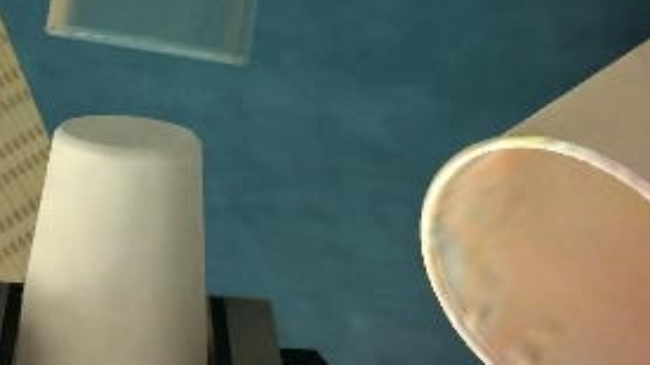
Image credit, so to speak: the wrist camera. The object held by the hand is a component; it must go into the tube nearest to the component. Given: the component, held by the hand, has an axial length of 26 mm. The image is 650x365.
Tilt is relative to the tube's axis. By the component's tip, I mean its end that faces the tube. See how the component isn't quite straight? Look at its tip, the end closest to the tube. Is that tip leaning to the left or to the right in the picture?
Left

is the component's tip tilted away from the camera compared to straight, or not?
no

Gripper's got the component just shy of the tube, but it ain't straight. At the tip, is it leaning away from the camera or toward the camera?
Toward
